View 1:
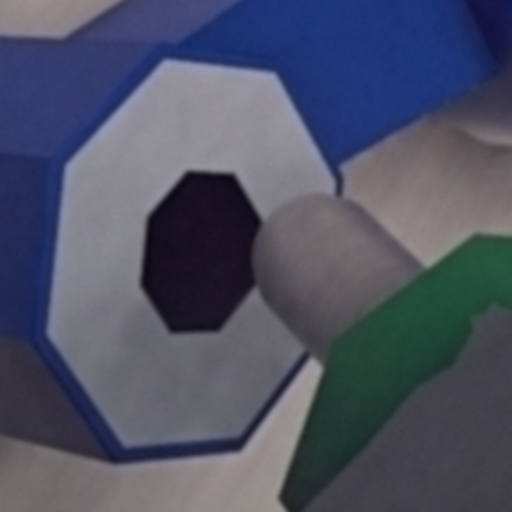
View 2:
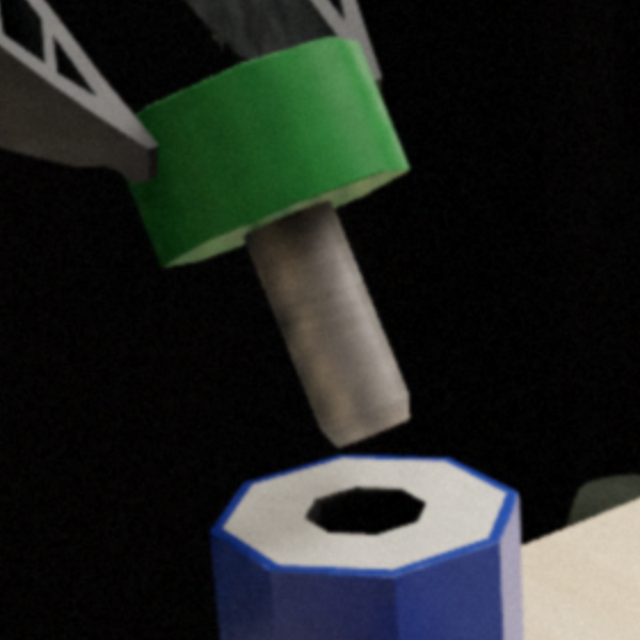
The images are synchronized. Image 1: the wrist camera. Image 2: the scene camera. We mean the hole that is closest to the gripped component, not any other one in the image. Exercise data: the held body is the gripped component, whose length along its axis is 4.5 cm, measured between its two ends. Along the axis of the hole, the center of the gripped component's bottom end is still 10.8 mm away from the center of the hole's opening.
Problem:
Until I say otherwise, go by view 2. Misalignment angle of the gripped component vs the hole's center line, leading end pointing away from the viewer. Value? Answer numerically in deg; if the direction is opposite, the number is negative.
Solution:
-19
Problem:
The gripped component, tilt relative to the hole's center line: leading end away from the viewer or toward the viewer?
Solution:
toward
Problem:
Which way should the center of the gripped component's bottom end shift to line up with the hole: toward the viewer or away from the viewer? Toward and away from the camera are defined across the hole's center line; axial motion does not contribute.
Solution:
away
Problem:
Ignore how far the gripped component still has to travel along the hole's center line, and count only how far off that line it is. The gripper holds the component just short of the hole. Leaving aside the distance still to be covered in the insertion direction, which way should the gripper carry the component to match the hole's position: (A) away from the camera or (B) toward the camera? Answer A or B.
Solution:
A
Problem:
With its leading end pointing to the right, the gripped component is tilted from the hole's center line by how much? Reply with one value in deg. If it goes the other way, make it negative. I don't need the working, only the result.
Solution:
18
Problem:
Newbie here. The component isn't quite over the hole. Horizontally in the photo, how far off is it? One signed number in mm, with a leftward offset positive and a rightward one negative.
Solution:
-2 mm
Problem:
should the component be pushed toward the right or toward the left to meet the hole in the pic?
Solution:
toward the left
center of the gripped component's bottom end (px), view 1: (301, 242)
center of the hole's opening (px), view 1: (202, 251)
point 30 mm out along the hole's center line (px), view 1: (465, 289)
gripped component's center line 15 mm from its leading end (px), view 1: (387, 330)
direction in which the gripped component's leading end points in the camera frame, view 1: [-0.52, -0.33, 0.79]
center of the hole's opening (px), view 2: (365, 510)
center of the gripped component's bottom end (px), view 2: (373, 433)
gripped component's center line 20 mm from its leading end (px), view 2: (311, 280)
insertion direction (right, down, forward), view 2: [0.06, 0.93, 0.37]
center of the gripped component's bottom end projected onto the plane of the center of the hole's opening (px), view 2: (378, 514)
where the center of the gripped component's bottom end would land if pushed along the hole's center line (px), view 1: (214, 230)
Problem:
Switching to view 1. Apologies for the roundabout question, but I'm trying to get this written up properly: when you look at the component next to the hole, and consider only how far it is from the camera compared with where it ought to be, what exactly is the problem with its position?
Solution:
It's too far from the camera
